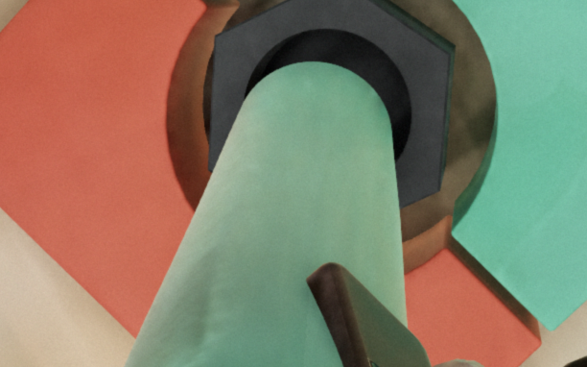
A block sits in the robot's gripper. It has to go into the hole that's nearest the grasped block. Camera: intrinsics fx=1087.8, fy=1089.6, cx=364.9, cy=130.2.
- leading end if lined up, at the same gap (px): [322, 116]
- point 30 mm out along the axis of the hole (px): [306, 129]
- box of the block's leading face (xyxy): [236, 60, 391, 208]
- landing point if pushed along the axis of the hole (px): [318, 132]

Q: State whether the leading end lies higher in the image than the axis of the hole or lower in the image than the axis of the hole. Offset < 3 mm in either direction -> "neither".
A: lower

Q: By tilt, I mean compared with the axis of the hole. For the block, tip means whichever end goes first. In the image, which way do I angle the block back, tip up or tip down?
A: Tip down

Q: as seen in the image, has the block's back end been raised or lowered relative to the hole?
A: it's been lowered.
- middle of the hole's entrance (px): [326, 113]

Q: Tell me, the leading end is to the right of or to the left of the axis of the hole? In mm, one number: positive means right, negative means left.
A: -2.1

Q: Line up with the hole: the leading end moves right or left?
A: right

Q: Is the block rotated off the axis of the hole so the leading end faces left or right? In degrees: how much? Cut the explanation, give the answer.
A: left, 6.2°

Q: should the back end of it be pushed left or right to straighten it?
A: left

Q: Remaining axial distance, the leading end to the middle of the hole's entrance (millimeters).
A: Hard to tell when looking along the axis: roughly 0 to 10 mm. A side view would help.
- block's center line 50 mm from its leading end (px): [302, 209]
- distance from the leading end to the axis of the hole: 5.2 mm
